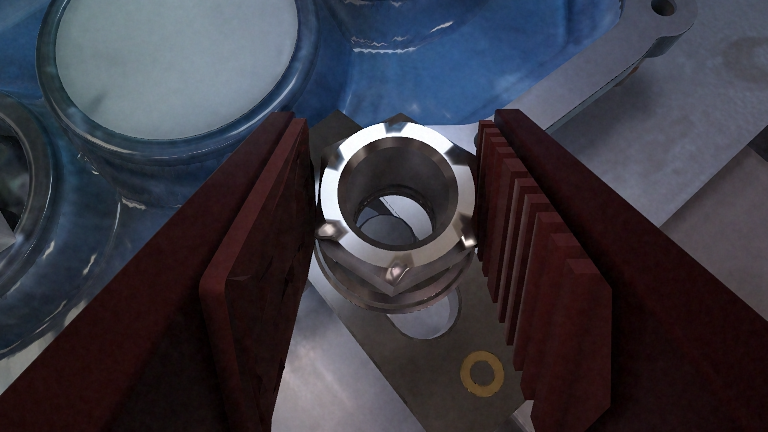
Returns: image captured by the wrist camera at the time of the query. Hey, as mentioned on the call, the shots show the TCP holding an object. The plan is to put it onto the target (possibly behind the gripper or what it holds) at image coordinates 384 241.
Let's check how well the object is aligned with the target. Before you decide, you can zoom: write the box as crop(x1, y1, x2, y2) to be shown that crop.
crop(260, 80, 480, 300)
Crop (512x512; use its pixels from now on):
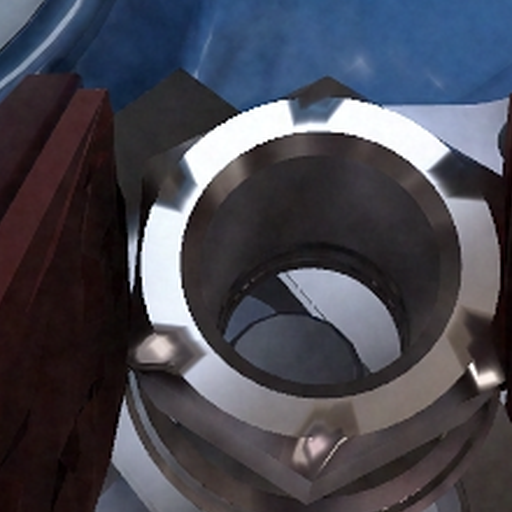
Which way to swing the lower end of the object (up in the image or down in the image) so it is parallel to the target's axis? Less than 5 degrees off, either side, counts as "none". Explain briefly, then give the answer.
Lower end at (311, 353)
20 mm back along its center line: (318, 284)
If it were straight, that would be at (314, 279)
The difference has a component of 4.1 px down in the image
At about 14.28 px/mm, that's 4.1 / 14.28 = 0.3 mm
Its upper end leans asin(0.3 / 20) = 1° that way, so its lower end points up in the image
Final answer: none
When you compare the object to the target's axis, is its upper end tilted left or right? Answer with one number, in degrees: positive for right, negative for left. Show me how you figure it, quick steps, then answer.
Lower end at (311, 353)
20 mm back along its center line: (318, 284)
If it were straight, that would be at (314, 279)
The difference has a component of 3.9 px right
At about 15.03 px/mm, that's 3.9 / 15.03 = 0.3 mm
Its upper end leans asin(0.3 / 20) = 1° that way, so its lower end points left
Final answer: +1
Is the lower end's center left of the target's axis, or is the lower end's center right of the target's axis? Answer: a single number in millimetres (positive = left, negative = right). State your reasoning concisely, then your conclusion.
Lower end at (311, 353), target at (290, 376)
Gap along the axis ≈ 12.6 mm
Pushed straight on, it lands at (310, 385)
Its miss has a component of 20.1 px right
Scale that way ≈ 10.33 px/mm
Offset = 20.1 / 10.33 = 1.9 mm
Final answer: -1.9
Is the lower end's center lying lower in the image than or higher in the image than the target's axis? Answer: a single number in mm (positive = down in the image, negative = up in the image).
+0.9
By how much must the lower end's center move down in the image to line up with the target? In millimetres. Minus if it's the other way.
-0.9
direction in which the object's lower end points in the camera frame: [0.00, 0.27, 0.96]
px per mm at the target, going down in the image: 10.1
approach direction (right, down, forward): [0.01, 0.28, 0.96]
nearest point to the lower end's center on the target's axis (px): (288, 343)
